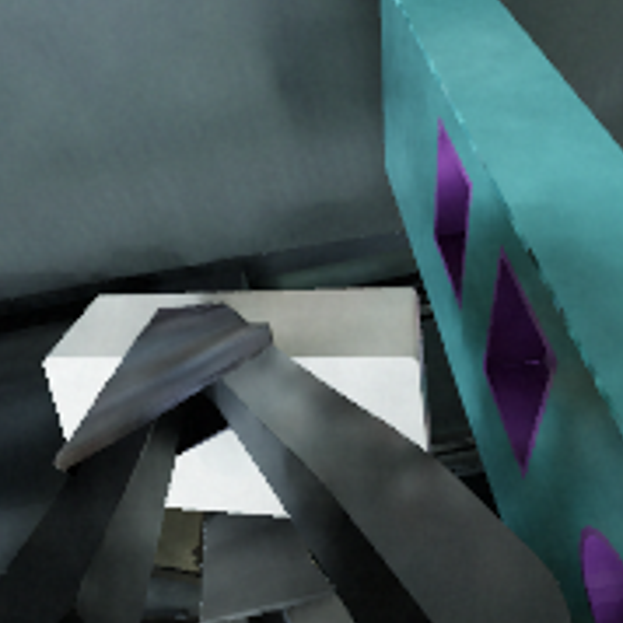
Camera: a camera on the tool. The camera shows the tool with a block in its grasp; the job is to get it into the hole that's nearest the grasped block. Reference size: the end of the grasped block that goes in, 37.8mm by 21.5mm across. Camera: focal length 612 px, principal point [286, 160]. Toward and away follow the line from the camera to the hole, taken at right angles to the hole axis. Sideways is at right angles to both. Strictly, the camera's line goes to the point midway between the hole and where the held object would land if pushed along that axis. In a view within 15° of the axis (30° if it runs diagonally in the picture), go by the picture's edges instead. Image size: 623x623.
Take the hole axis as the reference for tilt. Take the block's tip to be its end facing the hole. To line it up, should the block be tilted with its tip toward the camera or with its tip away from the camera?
Tilt it 9° with its tip away from the camera.

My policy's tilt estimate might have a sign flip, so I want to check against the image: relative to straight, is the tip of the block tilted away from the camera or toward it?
The tip is tilted toward the camera.

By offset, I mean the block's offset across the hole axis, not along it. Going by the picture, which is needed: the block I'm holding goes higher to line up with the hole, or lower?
higher

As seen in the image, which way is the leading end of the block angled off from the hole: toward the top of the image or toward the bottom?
bottom
